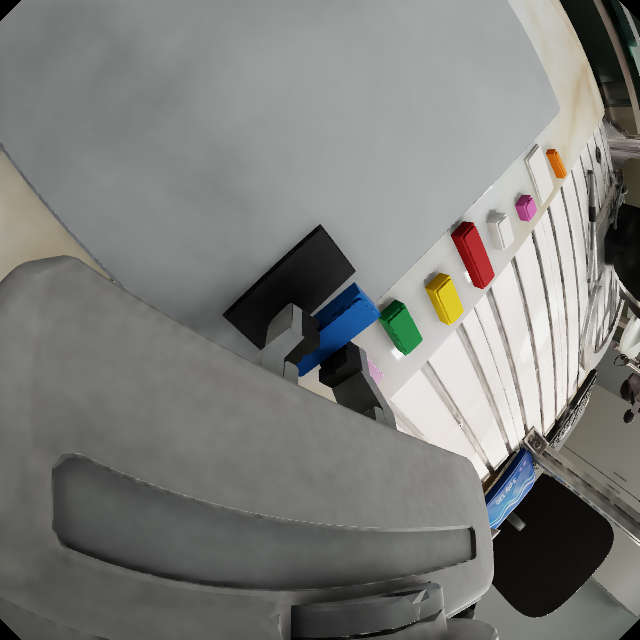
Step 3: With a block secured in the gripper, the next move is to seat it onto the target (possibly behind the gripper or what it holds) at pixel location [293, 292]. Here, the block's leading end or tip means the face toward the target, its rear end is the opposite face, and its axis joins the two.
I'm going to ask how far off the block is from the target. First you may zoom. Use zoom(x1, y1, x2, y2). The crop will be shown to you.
zoom(190, 90, 460, 360)
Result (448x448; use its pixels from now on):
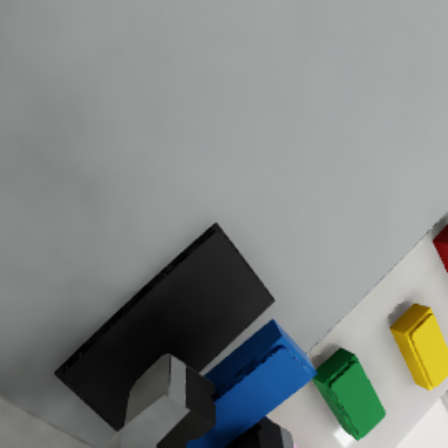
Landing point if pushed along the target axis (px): (202, 373)
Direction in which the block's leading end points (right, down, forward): [-0.15, -0.55, 0.82]
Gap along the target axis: 16.6 mm
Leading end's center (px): (223, 391)
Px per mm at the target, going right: 3.3
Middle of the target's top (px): (172, 336)
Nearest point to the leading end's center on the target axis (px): (190, 351)
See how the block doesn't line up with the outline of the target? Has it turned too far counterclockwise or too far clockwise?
counterclockwise
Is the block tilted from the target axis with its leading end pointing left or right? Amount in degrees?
12 degrees right
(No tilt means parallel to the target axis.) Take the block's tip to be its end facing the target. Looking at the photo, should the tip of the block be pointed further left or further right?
It should be pointed further left.
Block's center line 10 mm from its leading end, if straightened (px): (237, 405)
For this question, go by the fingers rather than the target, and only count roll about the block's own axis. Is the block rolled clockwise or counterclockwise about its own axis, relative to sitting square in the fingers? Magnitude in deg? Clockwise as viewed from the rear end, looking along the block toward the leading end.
8 degrees clockwise
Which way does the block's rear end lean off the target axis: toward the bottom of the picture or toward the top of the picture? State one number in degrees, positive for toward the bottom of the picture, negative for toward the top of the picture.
13
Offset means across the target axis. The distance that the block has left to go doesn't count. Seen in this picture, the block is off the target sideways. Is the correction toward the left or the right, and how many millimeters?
Toward the left, 9.3 mm
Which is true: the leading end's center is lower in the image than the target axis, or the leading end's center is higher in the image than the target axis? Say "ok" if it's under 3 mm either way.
Lower
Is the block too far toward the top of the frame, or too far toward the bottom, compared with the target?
Too far toward the bottom
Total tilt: 18 degrees
